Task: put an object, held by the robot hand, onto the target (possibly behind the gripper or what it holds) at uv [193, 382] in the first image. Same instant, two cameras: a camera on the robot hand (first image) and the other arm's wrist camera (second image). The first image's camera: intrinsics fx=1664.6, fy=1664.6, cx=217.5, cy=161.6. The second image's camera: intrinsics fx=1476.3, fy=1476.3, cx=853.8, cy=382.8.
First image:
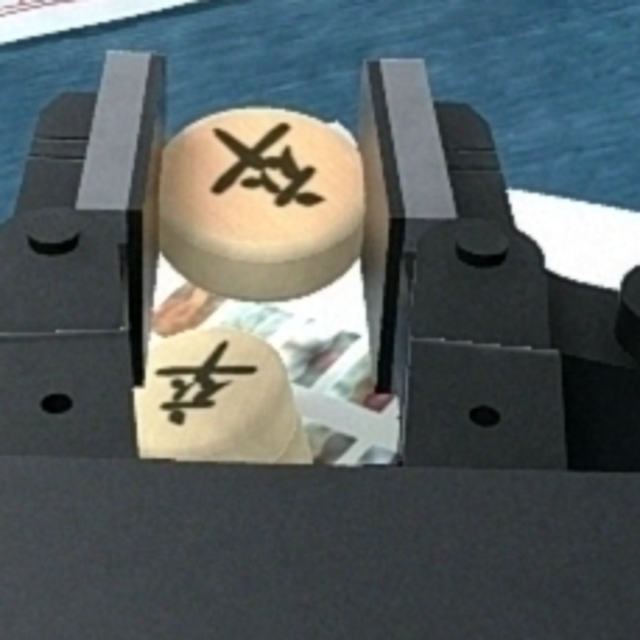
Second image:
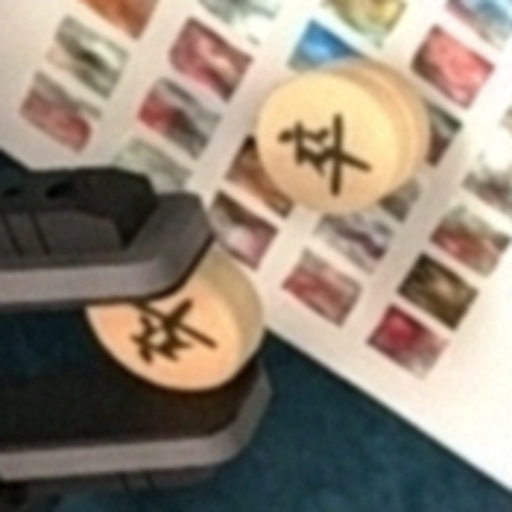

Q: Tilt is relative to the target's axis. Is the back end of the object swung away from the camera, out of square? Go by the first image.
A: No

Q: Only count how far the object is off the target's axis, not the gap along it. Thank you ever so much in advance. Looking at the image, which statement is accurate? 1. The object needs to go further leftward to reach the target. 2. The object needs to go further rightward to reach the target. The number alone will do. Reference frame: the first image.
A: 1

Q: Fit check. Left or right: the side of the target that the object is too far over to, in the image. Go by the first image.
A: Right

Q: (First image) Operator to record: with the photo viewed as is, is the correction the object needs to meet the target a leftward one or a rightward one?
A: Leftward

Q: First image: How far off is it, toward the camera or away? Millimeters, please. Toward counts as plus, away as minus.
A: +16 mm

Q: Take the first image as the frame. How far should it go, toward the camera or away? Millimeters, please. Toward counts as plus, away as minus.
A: -16 mm

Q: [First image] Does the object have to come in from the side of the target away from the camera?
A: No

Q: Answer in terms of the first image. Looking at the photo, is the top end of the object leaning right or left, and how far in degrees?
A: Right, 12.7°

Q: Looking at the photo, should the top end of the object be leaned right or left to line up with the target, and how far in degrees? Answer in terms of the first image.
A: Left, 12.7°

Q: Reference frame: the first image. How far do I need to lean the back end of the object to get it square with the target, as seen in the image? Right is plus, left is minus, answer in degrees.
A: -12.7°
